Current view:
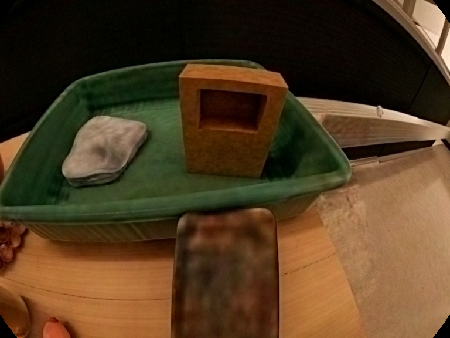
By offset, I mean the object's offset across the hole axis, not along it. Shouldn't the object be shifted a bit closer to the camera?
Yes

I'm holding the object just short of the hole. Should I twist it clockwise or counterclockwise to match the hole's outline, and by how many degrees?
Clockwise, 16 degrees.

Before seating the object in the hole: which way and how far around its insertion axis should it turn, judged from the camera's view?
clockwise 16°

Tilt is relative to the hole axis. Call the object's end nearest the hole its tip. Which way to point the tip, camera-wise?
Away from the camera.

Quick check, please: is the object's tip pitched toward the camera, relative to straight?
Yes

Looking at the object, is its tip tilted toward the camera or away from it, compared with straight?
toward

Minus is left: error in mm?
2 mm
